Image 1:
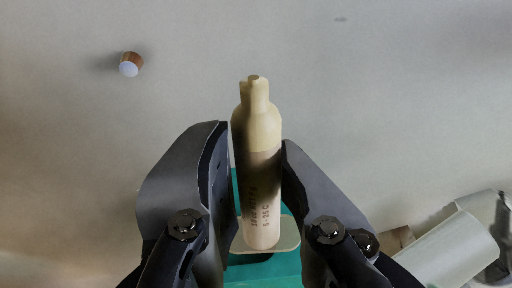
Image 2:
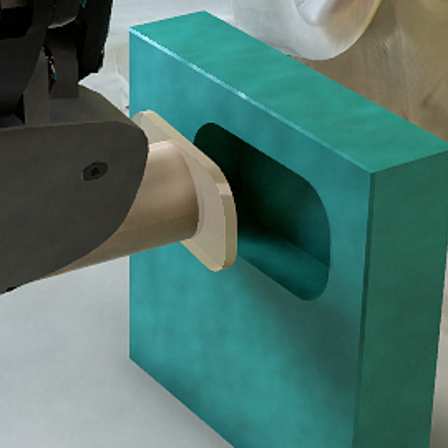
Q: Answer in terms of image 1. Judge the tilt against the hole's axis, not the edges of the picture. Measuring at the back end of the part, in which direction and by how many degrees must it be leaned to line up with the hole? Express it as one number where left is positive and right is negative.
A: +8°
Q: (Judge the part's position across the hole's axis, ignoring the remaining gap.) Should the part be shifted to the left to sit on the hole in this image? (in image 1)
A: Yes
